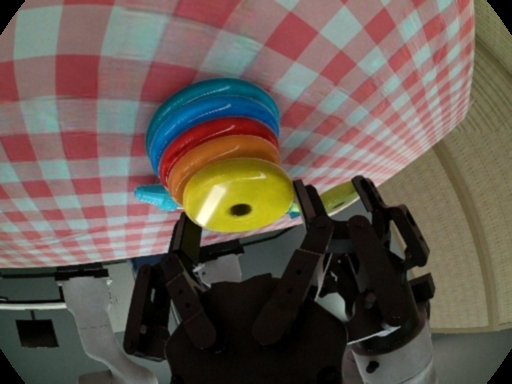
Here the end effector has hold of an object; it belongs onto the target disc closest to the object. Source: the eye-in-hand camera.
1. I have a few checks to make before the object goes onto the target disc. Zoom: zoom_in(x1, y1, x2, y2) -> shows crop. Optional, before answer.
zoom_in(90, 70, 320, 300)
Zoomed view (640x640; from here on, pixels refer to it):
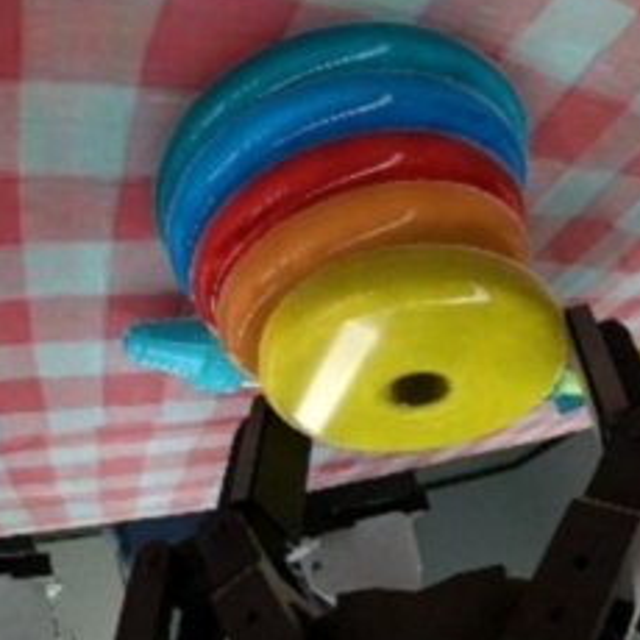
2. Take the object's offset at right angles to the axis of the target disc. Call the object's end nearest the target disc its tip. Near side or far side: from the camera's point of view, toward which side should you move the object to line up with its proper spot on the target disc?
Far side
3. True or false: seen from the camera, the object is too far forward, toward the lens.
True
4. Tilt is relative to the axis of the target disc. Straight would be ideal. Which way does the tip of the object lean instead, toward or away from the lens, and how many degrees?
Away from the lens, 12°
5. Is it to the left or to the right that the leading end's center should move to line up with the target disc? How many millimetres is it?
left, 5.0 mm
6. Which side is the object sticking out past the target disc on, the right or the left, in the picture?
right
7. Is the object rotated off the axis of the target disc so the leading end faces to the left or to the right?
right
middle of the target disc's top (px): [384, 322]
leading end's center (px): [412, 343]
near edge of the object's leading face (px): [388, 242]
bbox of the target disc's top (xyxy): [229, 221, 528, 391]
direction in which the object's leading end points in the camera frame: [-0.15, -0.81, 0.57]
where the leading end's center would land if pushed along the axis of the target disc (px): [399, 307]
